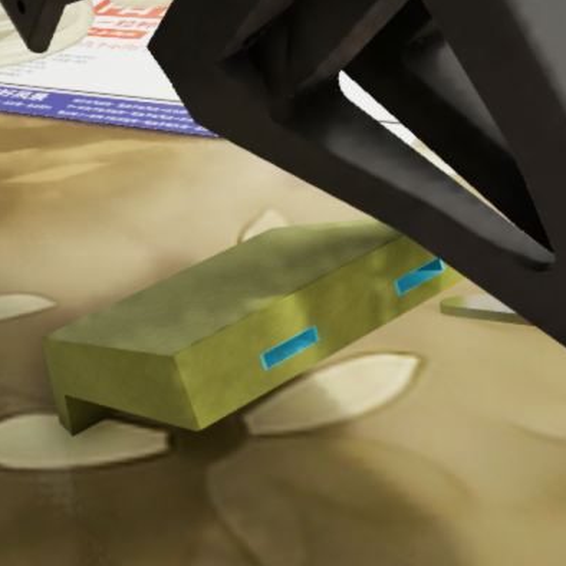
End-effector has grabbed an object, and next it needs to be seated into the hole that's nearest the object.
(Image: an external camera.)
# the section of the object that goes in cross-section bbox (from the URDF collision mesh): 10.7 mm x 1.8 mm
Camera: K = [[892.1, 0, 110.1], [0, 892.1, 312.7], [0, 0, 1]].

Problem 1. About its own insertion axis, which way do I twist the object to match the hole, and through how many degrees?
Counterclockwise, through 12 degrees.

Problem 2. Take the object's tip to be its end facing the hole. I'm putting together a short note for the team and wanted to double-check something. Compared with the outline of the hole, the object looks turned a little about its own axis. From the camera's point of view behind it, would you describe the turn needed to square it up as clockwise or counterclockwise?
Counterclockwise

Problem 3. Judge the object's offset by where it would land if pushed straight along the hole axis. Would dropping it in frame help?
No

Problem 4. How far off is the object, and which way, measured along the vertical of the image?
5 mm toward the bottom

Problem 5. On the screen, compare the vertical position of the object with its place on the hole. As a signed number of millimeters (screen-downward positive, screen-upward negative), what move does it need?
-5 mm

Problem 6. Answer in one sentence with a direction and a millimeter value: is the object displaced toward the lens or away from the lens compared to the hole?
It is displaced 2 mm away from the lens.

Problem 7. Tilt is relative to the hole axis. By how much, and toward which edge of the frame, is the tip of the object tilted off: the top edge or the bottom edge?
4° toward the top edge
